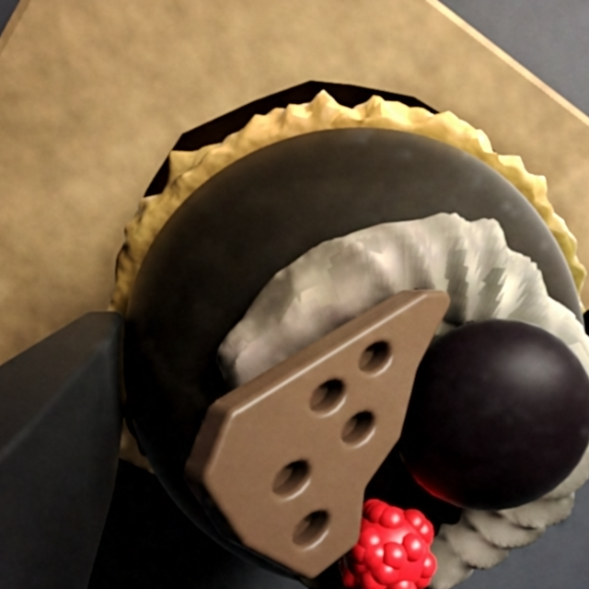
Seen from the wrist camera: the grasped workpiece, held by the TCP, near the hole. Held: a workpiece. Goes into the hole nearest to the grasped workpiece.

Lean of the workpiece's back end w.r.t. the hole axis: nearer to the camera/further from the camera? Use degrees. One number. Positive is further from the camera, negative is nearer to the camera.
-4
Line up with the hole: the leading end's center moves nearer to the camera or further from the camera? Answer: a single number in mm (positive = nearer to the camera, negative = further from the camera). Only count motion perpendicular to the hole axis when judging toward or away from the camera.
-4.1
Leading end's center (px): (344, 326)
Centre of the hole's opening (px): (328, 286)
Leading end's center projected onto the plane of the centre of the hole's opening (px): (327, 263)
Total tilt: 4°
